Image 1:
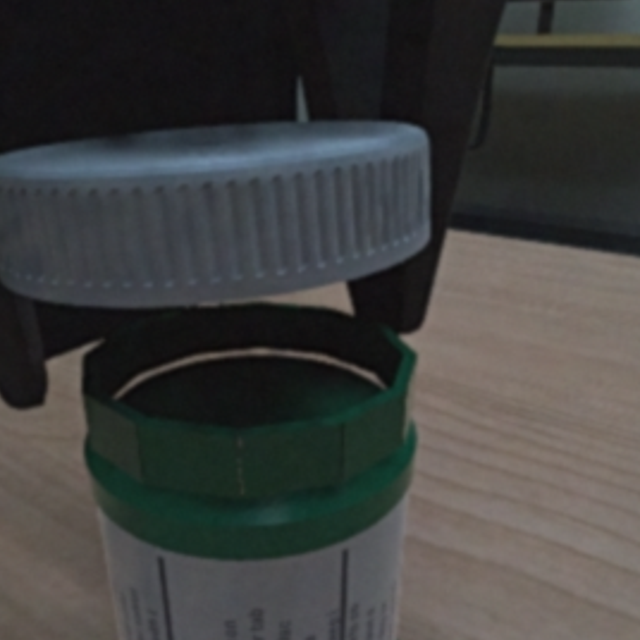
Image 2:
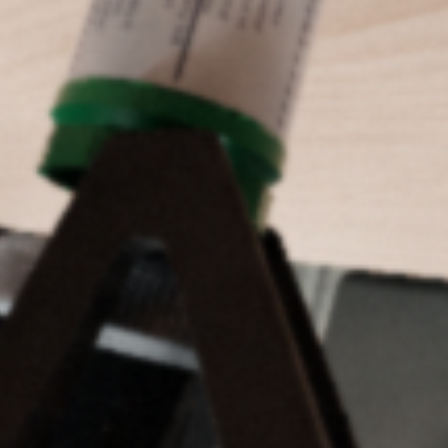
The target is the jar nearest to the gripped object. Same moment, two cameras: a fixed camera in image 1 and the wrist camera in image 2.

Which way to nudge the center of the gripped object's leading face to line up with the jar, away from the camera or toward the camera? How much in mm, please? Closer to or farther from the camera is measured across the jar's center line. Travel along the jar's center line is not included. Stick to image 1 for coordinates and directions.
1 mm toward
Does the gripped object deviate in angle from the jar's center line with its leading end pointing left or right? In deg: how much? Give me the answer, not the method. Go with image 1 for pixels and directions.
4 deg right
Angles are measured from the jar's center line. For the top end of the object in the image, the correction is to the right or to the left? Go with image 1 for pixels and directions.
right
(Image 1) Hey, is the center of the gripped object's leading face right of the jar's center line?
No
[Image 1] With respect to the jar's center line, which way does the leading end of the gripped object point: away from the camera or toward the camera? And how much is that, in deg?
1 deg toward
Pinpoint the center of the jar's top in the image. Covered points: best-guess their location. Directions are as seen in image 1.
x=251, y=354
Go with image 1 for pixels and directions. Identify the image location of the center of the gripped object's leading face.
x=220, y=240
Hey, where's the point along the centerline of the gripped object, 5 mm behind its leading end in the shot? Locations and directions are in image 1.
x=214, y=188
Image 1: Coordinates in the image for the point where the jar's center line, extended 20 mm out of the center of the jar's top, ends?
x=244, y=155
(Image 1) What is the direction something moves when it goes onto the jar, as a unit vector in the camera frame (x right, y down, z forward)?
[-0.01, 0.90, 0.44]
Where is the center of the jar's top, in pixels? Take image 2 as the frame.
x=149, y=203
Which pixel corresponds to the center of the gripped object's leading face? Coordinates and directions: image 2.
x=131, y=279
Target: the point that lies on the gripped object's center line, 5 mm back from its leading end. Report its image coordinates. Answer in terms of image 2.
x=122, y=312
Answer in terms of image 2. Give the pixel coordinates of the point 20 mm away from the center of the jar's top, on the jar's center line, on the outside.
x=112, y=332
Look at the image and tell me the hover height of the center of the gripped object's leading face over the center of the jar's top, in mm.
12
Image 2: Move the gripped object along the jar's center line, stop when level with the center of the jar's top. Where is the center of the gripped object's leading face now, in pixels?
x=154, y=201
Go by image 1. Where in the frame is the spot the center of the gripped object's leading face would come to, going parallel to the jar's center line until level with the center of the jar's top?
x=226, y=351
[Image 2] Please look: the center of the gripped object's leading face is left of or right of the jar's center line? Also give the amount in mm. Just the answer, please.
1 mm right
